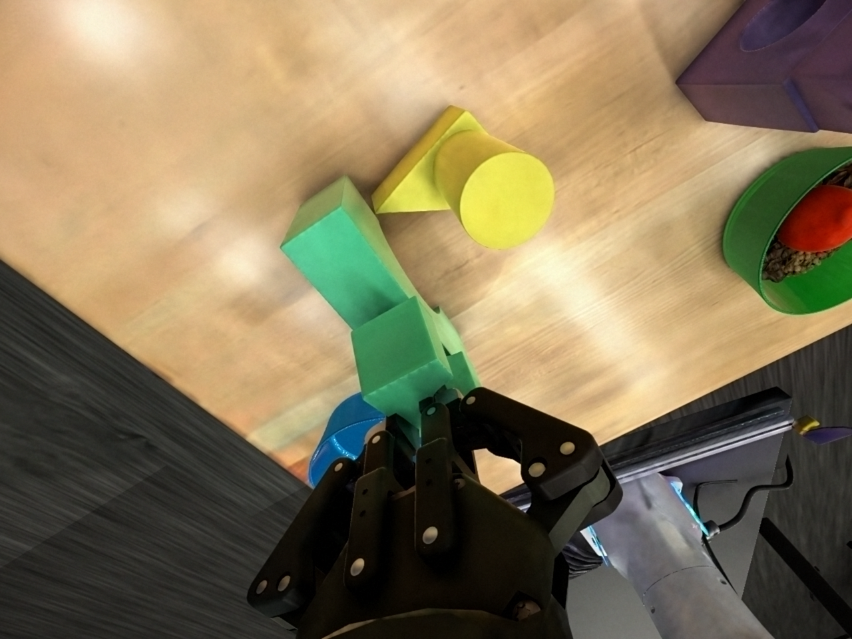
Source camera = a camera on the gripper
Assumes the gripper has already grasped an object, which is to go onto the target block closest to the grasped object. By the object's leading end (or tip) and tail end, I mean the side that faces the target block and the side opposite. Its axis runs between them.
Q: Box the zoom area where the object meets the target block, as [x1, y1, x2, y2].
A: [170, 150, 590, 570]
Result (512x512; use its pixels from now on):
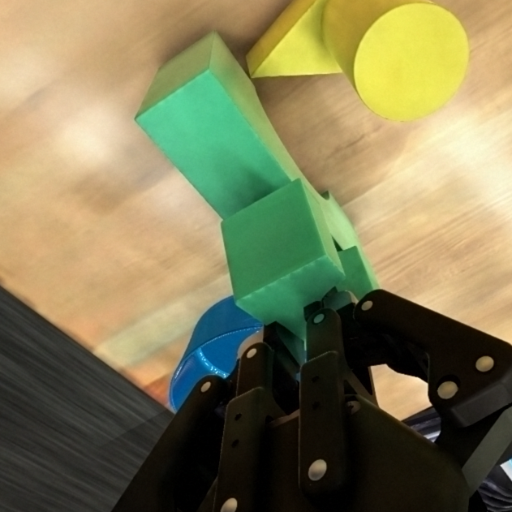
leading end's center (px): (301, 244)
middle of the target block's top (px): (277, 226)
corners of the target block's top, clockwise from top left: (132, 120), (208, 67), (384, 304), (325, 336)
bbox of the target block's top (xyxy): [132, 67, 384, 336]
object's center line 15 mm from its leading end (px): (310, 271)
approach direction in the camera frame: [-0.13, -0.51, 0.85]
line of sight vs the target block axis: 34°
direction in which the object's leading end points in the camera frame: [-0.25, -0.72, 0.65]
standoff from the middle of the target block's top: 13.5 mm
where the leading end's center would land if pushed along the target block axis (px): (298, 227)

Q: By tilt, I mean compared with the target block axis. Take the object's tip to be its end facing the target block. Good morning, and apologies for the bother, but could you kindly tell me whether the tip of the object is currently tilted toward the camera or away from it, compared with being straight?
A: Toward

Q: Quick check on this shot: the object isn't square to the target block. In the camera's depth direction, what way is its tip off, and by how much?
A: Toward the camera, 17°

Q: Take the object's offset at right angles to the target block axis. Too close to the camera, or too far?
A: Too far.

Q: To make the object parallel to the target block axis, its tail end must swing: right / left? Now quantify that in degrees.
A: 5° left

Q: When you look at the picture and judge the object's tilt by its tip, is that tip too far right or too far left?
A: The tip is too far left.

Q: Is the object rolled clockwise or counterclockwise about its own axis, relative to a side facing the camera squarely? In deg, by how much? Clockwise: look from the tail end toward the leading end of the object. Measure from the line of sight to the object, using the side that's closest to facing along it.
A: 18° counterclockwise

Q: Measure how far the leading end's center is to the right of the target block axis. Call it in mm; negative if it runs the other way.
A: 9.6

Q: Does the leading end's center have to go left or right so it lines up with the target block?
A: left
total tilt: 18°
